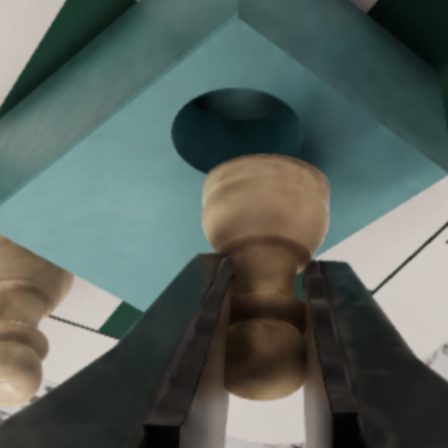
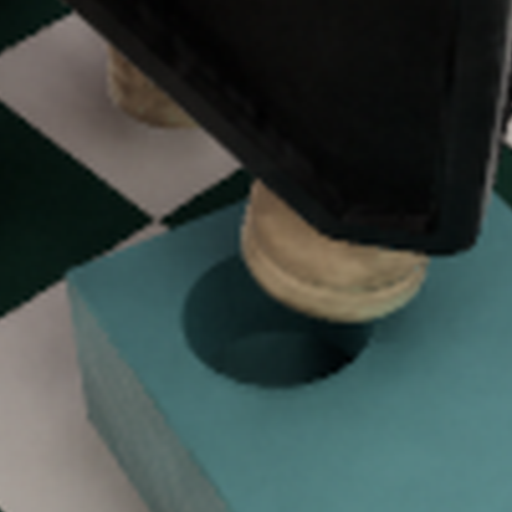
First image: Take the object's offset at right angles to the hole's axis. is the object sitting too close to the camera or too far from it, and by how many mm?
too far from the camera, 4.1 mm

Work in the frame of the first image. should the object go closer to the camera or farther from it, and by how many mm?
closer to the camera, 4.1 mm

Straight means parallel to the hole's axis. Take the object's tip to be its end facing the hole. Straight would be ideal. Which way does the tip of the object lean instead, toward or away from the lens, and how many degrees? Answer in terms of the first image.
Toward the lens, 10°

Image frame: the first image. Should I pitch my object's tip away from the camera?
Yes.

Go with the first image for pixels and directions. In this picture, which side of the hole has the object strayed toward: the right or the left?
It has strayed toward the right.
